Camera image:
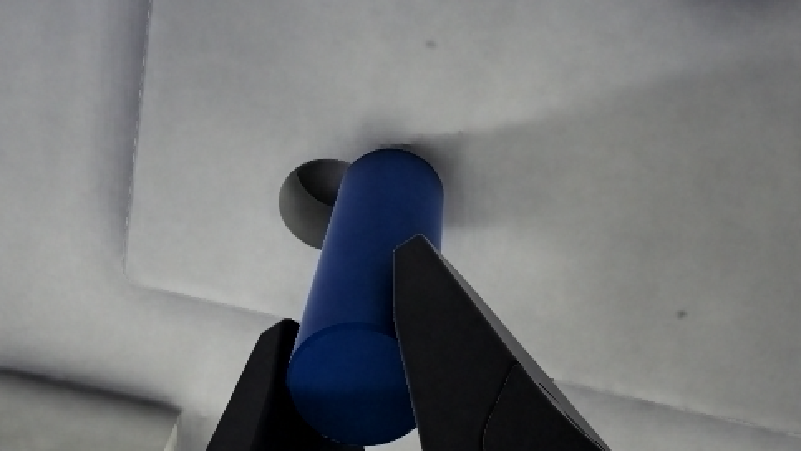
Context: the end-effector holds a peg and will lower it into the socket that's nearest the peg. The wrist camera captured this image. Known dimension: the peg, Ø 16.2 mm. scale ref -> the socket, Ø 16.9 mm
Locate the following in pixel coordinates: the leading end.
[391, 195]

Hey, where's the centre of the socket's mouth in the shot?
[331, 206]

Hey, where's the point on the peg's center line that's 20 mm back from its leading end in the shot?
[381, 258]

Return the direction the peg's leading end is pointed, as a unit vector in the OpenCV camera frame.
[0.06, -0.37, 0.93]

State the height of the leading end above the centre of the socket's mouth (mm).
1.8 mm

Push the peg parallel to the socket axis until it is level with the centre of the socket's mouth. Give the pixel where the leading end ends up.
[392, 189]

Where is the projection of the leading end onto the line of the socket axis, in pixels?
[329, 212]

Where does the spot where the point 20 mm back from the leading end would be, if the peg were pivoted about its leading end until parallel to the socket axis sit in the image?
[377, 267]

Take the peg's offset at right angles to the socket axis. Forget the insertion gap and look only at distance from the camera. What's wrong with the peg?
Too close to the camera.

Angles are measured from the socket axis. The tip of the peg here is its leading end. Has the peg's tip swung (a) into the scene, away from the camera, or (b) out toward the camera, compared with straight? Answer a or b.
a

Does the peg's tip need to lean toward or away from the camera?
It needs to lean toward the camera.
